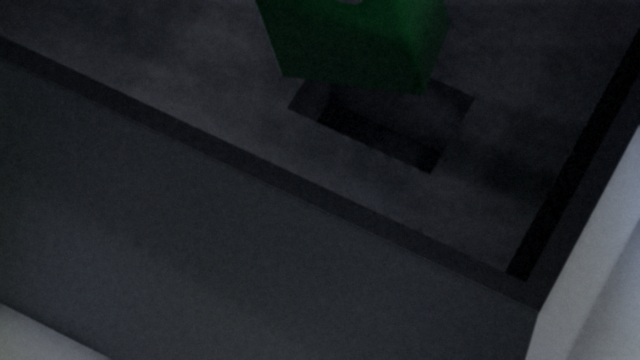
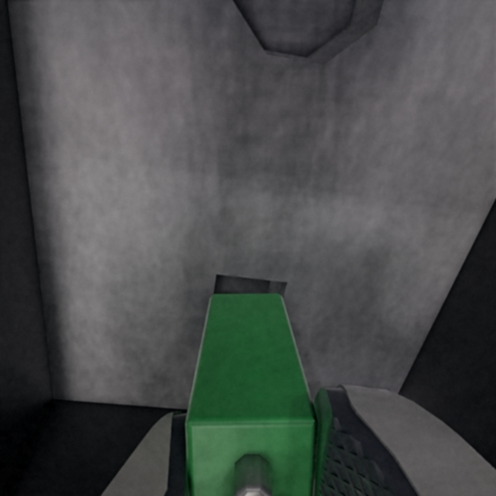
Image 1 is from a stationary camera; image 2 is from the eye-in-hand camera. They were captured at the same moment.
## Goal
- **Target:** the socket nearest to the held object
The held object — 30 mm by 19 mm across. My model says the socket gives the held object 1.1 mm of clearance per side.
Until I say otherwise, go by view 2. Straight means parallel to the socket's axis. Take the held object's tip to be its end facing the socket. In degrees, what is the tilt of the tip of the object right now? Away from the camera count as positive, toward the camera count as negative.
+15°
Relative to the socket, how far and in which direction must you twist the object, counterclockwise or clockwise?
Twist it 9° clockwise.
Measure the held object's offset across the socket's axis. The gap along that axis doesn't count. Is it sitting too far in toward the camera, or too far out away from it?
Too far in toward the camera
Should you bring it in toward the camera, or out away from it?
Out away from it
